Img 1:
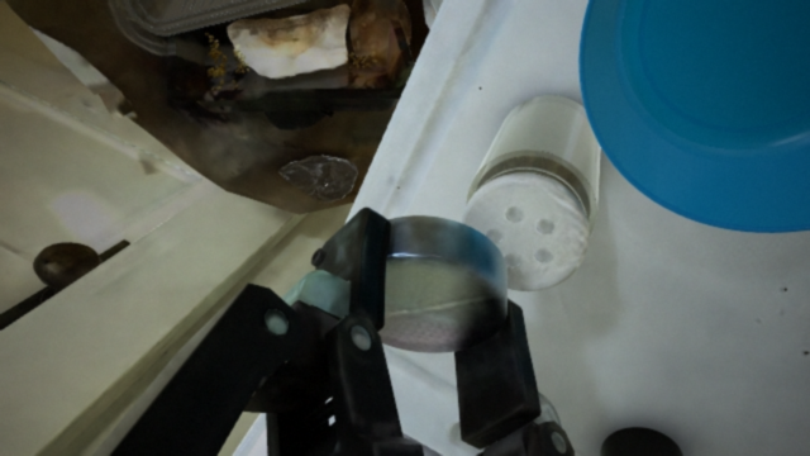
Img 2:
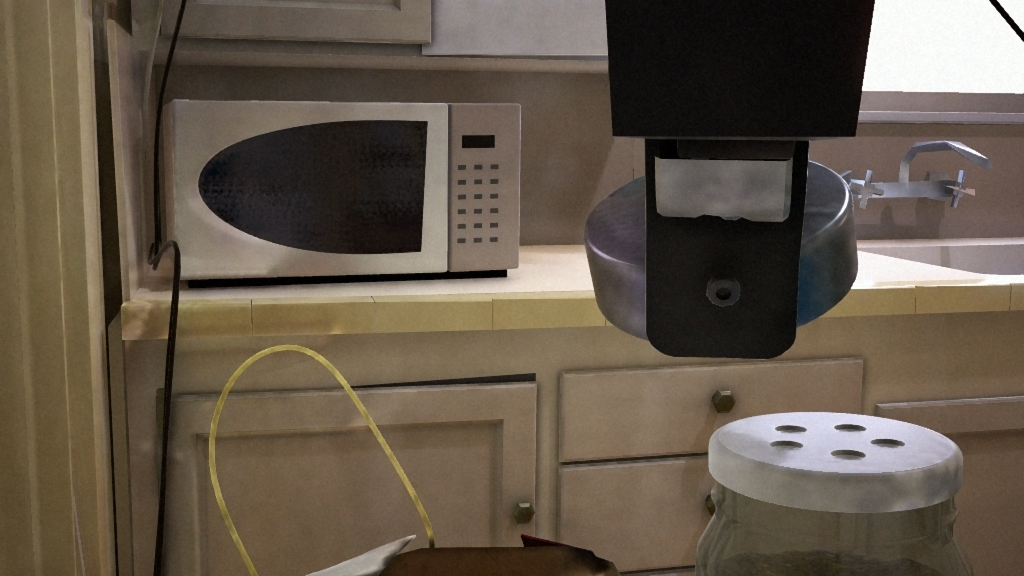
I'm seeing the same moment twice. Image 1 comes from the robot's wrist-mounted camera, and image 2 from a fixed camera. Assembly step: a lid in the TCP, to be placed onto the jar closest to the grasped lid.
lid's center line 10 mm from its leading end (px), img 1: [423, 298]
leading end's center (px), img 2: [723, 279]
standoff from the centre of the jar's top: 23.5 mm
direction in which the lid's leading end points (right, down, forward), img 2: [0.21, 0.87, 0.45]
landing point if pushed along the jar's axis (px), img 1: [446, 231]
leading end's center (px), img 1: [426, 268]
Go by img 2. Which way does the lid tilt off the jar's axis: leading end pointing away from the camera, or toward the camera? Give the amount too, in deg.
away, 22°
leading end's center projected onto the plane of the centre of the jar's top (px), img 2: [723, 412]
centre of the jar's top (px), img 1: [521, 238]
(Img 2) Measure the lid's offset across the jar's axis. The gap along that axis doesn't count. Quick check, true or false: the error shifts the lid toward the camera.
False
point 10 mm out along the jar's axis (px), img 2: [833, 377]
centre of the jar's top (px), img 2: [832, 439]
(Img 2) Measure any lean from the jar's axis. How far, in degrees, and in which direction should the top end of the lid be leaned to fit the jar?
7° to the right
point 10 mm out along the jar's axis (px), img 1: [517, 254]
